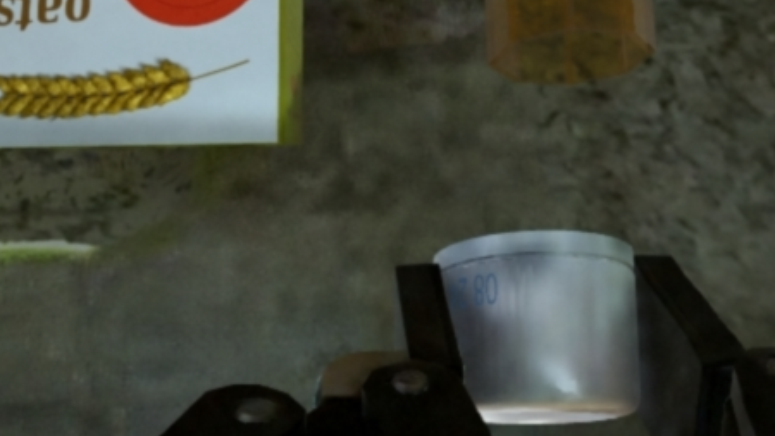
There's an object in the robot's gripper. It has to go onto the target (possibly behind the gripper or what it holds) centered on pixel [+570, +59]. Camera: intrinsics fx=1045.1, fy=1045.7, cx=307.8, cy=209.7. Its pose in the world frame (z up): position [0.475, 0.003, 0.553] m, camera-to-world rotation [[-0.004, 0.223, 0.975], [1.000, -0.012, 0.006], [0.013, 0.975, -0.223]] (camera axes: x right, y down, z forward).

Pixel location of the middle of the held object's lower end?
(531, 257)
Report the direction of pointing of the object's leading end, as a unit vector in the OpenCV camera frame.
[0.01, -0.95, 0.30]
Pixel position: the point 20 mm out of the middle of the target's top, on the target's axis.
(579, 182)
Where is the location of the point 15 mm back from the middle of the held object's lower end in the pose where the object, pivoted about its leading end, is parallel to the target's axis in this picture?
(537, 353)
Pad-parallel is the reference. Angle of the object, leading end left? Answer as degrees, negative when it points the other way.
-1
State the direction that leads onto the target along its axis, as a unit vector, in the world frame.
[0.00, 0.00, -1.00]
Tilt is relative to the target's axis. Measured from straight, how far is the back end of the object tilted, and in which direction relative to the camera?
5°, toward the camera
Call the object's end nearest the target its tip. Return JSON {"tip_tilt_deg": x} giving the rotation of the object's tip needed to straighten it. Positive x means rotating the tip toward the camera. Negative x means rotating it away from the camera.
{"tip_tilt_deg": 5}
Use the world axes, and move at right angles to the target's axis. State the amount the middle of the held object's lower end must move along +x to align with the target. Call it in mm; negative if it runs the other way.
-7
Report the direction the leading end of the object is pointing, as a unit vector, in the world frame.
[0.08, 0.03, -1.00]
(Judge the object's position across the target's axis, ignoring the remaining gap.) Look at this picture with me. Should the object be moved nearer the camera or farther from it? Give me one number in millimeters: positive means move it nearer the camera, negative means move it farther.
+6 mm
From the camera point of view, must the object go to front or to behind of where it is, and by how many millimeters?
To front, 6 mm
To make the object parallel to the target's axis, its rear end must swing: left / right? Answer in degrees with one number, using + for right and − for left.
0
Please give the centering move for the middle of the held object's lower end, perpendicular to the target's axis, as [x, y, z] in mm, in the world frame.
[-7.5, 6.4, 0.0]
